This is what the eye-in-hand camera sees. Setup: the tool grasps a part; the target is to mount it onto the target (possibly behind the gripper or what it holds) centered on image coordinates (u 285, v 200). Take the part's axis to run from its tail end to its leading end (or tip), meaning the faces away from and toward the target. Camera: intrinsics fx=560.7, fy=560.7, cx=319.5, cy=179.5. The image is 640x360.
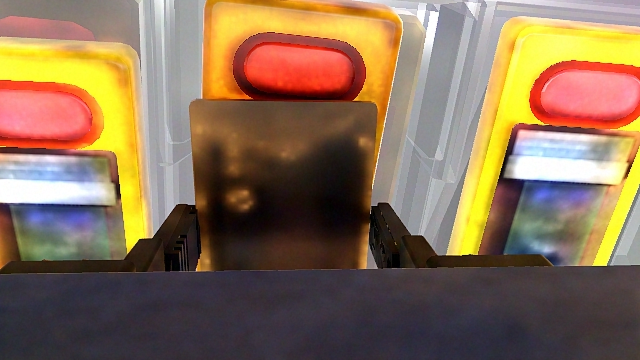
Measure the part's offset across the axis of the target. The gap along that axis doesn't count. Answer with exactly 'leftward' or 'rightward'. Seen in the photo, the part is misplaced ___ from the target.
leftward
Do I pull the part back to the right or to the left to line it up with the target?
right
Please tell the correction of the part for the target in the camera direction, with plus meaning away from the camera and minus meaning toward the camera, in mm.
-5 mm
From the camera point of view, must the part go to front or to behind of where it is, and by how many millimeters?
To front, 5 mm
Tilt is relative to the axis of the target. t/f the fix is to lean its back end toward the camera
false
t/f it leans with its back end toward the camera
true
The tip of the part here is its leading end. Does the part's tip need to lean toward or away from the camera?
It needs to lean toward the camera.
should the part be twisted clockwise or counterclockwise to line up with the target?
clockwise
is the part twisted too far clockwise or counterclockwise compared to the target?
counterclockwise
